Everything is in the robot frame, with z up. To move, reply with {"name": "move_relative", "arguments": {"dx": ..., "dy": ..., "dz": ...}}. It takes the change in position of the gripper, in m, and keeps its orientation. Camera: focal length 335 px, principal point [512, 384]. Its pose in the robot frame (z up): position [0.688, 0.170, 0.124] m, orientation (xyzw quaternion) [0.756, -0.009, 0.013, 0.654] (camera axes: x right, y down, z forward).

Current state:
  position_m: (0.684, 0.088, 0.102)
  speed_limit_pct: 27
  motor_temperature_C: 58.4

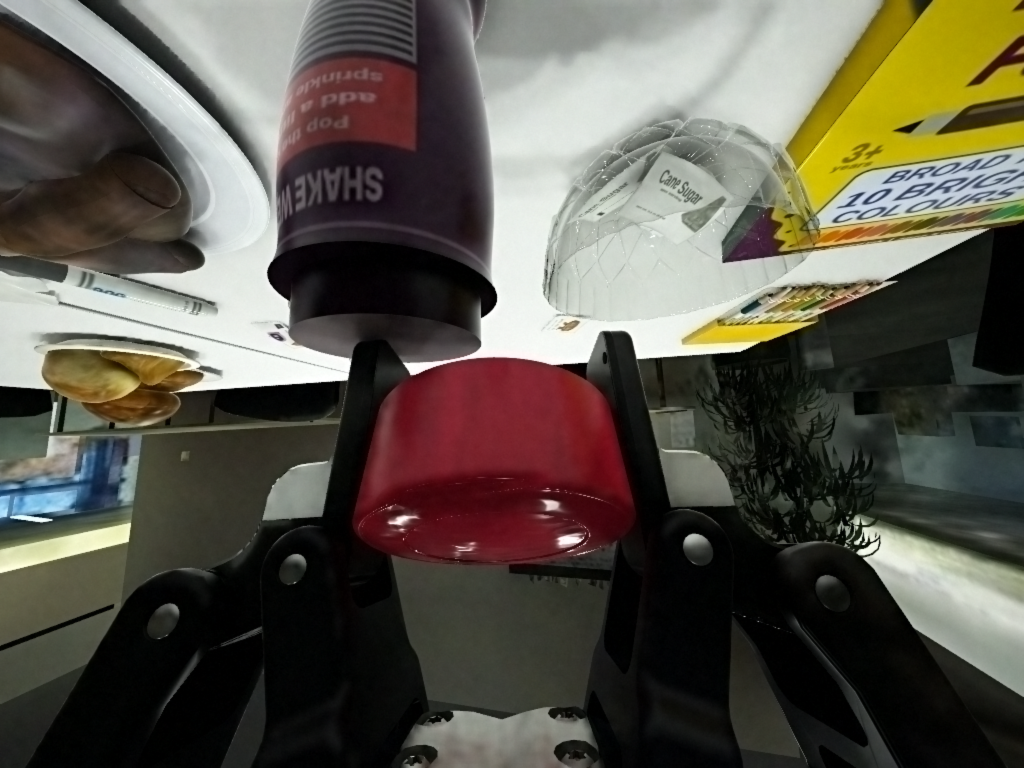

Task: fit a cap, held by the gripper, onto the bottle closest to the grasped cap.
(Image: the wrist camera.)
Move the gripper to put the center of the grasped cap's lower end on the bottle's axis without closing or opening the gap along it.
{"name": "move_relative", "arguments": {"dx": -0.024, "dy": -0.003, "dz": 0.000}}
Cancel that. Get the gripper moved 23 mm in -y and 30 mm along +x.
{"name": "move_relative", "arguments": {"dx": 0.030, "dy": -0.023, "dz": 0.000}}
